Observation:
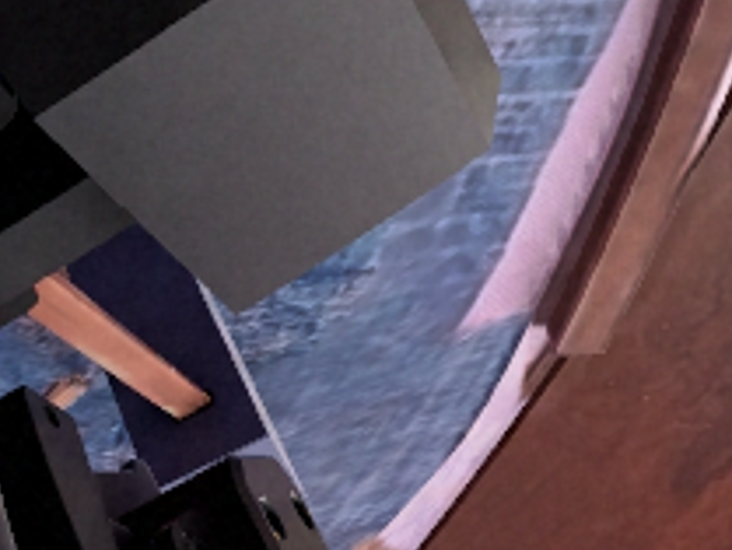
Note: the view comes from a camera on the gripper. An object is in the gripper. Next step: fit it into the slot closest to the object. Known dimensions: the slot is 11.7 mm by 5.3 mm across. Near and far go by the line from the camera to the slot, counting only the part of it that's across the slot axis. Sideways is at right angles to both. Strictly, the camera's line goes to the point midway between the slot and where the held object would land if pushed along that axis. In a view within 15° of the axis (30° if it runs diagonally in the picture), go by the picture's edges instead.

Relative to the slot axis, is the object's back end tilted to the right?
No
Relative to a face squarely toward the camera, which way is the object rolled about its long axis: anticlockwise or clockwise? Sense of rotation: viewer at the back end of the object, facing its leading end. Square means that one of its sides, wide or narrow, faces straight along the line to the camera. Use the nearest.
Clockwise
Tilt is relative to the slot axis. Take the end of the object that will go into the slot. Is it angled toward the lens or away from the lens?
Away from the lens
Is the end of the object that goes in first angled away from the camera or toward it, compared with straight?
away
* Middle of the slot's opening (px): [192, 406]
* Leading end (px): [195, 408]
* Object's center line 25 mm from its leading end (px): [156, 378]
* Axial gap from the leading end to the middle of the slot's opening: 1.9 mm
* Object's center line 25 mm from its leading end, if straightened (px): [167, 366]
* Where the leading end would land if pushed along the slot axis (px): [197, 411]
